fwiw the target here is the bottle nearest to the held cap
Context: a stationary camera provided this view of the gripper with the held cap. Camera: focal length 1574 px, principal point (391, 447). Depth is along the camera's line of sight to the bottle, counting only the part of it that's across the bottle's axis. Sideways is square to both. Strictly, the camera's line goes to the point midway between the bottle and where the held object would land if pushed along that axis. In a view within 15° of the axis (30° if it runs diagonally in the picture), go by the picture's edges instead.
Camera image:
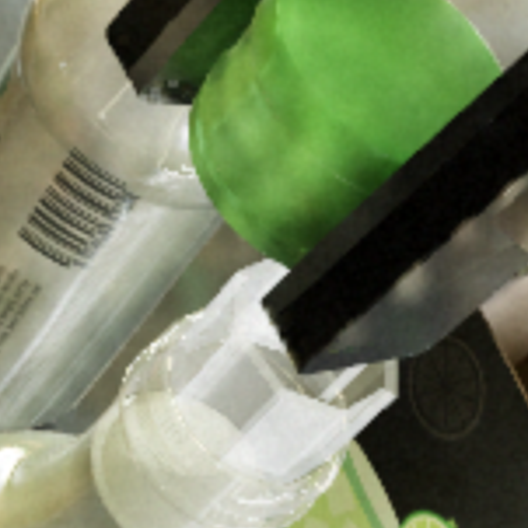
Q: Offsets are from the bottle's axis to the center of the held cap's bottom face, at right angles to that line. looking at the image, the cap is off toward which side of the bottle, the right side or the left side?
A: the left side
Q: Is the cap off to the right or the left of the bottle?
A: It's off to the left.
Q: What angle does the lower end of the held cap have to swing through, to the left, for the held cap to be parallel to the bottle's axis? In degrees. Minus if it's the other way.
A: 0
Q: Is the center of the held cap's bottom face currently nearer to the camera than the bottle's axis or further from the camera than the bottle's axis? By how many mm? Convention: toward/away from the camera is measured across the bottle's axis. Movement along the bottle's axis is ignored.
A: further, 2 mm
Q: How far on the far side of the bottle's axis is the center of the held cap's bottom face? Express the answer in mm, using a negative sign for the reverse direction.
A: 2
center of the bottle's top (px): (318, 335)
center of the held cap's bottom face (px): (304, 176)
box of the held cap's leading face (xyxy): [185, 70, 414, 287]
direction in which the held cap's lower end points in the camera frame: [-0.53, 0.48, 0.70]
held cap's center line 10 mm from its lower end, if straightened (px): (359, 110)
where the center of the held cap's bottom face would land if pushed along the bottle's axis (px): (241, 251)
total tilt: 0 degrees
